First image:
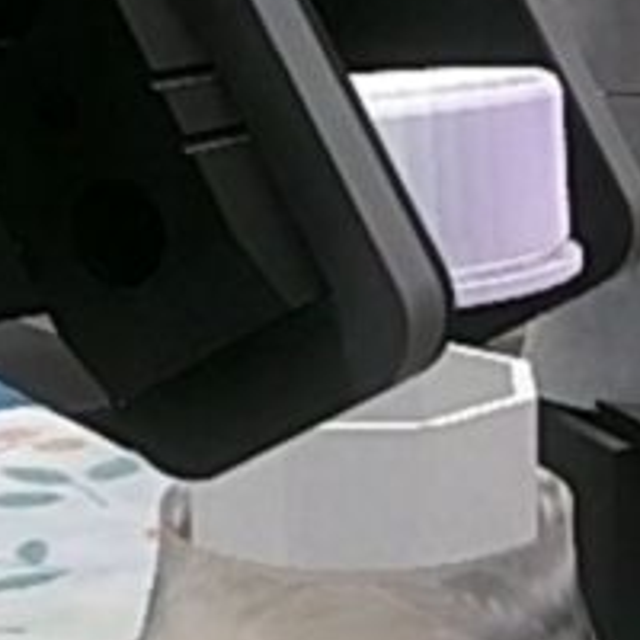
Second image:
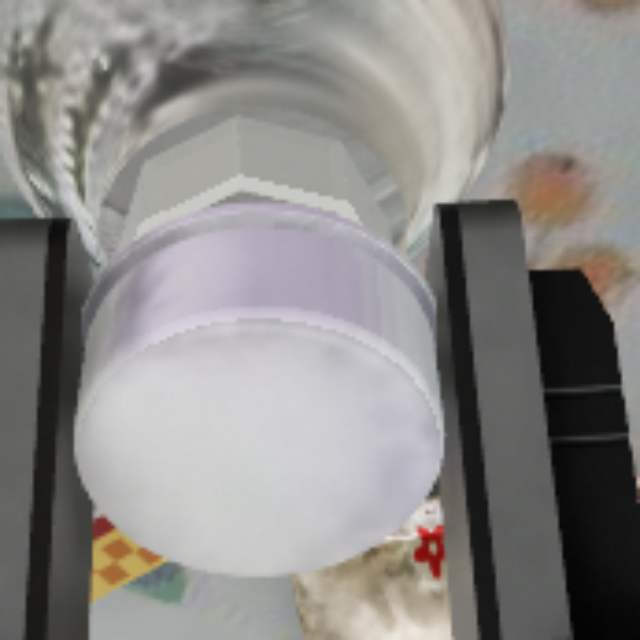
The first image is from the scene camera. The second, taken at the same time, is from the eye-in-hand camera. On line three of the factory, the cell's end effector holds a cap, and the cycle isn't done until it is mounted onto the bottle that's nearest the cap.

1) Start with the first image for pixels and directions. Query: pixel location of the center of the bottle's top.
(363, 379)
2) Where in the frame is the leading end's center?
(359, 282)
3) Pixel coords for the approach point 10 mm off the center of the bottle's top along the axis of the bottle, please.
(361, 241)
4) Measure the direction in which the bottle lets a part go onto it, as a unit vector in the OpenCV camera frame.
[0.01, 0.99, 0.17]
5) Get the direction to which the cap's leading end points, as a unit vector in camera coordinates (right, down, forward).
[0.08, 0.99, 0.11]
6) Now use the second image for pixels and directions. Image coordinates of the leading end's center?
(260, 345)
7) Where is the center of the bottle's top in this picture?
(255, 298)
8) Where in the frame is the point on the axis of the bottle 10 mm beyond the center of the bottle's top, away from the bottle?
(257, 365)
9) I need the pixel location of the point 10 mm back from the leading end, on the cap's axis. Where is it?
(260, 426)
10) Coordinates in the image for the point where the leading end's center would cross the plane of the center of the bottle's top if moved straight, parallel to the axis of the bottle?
(259, 298)
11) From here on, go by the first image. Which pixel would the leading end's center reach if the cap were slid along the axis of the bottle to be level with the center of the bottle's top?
(360, 380)
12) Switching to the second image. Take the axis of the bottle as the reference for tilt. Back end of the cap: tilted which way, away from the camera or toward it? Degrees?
Away from the camera, 5°
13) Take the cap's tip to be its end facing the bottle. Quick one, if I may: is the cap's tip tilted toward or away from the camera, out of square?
Toward
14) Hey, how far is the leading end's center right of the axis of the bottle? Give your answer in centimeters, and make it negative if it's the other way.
0.0
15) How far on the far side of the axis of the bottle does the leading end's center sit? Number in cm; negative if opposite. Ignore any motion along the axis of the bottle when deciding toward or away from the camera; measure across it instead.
0.0
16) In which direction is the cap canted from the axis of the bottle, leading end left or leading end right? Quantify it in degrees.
1 degree right
